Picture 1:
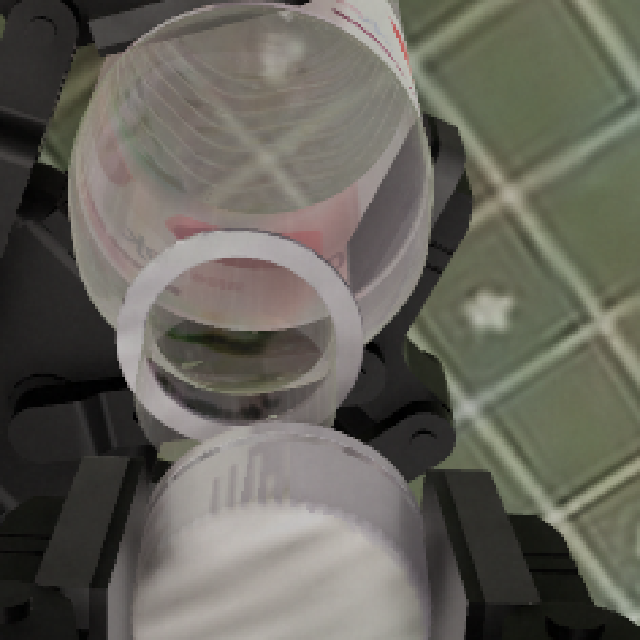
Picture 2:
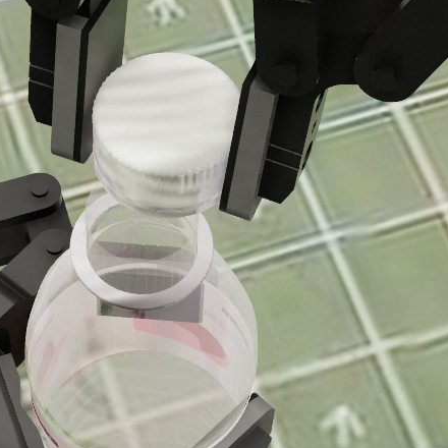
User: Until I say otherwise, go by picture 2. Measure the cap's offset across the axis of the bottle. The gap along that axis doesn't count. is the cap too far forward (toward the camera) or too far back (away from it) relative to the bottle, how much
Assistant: too far forward, 3.7 mm

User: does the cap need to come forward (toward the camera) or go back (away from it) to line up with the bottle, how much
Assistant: back, 3.7 mm

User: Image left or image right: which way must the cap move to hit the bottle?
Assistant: Image left
